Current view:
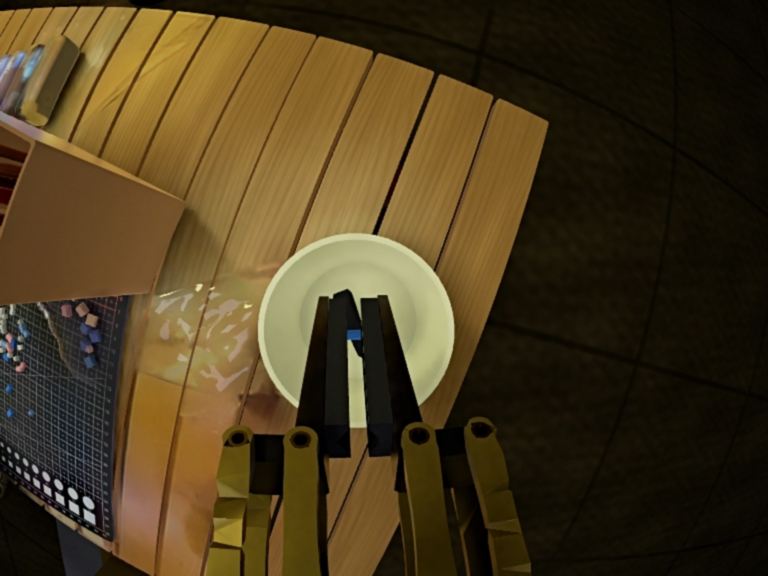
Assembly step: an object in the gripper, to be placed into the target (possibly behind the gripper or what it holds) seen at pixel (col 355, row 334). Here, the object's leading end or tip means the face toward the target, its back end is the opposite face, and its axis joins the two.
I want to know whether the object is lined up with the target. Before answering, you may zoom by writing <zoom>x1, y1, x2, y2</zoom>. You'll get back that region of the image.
<zoom>160, 120, 530, 490</zoom>
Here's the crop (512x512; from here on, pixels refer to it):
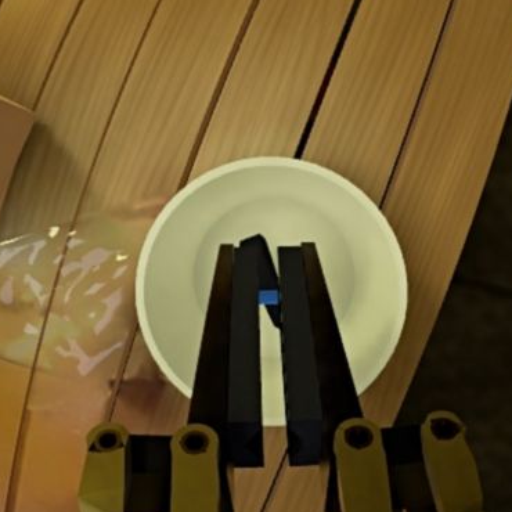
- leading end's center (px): (268, 296)
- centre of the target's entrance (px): (270, 296)
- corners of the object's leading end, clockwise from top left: (256, 291), (280, 290), (280, 301), (256, 302)
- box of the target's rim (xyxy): [143, 165, 398, 418]
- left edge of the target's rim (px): (143, 295)
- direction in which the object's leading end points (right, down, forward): [-0.09, -0.03, 1.00]

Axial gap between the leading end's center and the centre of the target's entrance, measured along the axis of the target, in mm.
Hard to tell from nearly end-on: probably 0 to 7 mm. A look from the side would settle it.
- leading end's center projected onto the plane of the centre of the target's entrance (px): (268, 295)
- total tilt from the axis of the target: 2 deg
